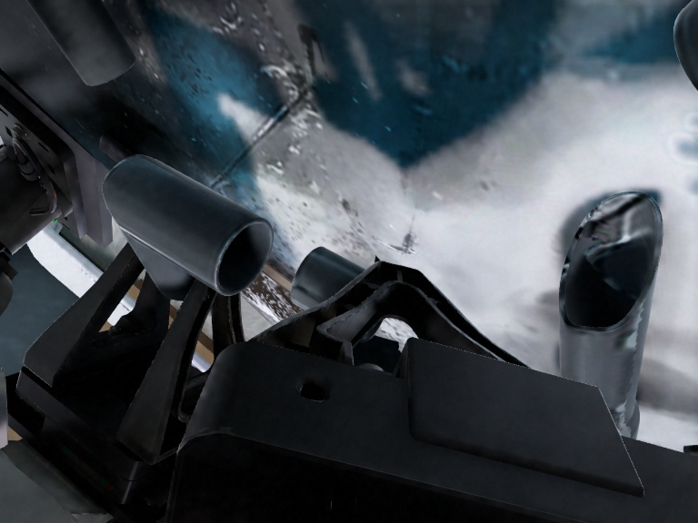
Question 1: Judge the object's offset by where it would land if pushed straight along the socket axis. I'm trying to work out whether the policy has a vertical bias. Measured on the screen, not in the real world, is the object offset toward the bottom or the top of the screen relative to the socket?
Top
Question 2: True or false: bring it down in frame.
True
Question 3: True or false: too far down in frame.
False
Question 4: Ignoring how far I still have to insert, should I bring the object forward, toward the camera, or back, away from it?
I should bring it back.
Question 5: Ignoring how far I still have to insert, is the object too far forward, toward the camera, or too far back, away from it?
It's too far forward.
